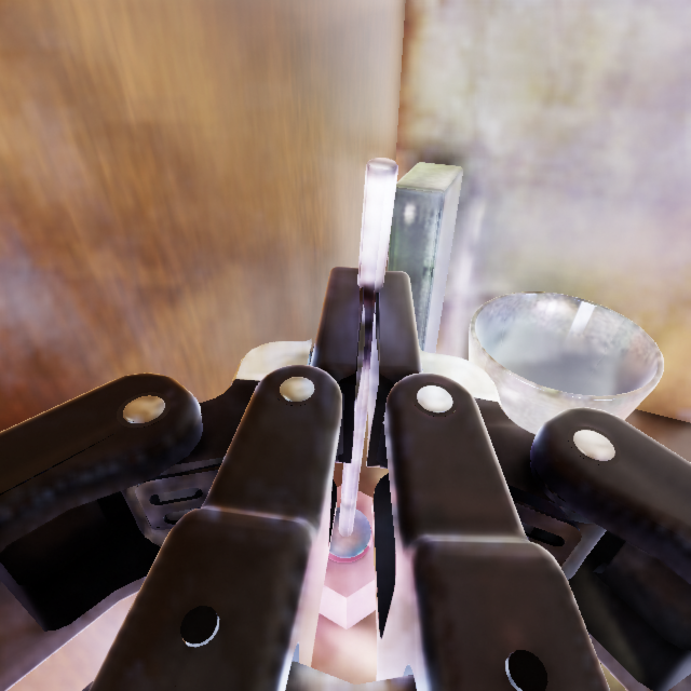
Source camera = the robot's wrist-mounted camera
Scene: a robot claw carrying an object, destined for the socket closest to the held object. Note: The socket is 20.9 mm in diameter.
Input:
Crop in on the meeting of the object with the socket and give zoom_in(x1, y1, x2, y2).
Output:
zoom_in(200, 380, 470, 650)
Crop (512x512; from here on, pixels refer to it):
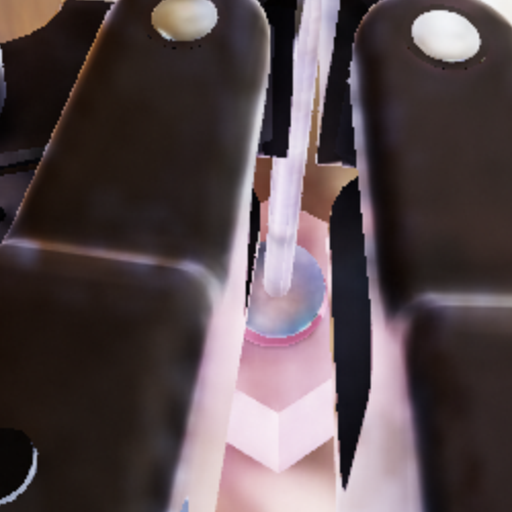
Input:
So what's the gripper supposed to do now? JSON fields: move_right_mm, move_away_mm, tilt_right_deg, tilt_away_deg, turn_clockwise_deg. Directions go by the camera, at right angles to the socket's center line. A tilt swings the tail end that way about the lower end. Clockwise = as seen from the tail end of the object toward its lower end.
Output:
{"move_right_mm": -0.3, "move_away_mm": 0.1, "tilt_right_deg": -3, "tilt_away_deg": 5, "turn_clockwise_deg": 0}
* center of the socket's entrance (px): (275, 293)
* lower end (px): (276, 288)
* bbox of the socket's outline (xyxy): [222, 246, 327, 346]
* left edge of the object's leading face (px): (228, 288)
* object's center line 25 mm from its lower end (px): (282, 226)
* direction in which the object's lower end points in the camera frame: [-0.04, 0.73, 0.68]
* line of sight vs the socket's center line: 29 degrees
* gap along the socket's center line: 2.1 mm
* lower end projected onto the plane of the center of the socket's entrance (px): (276, 294)
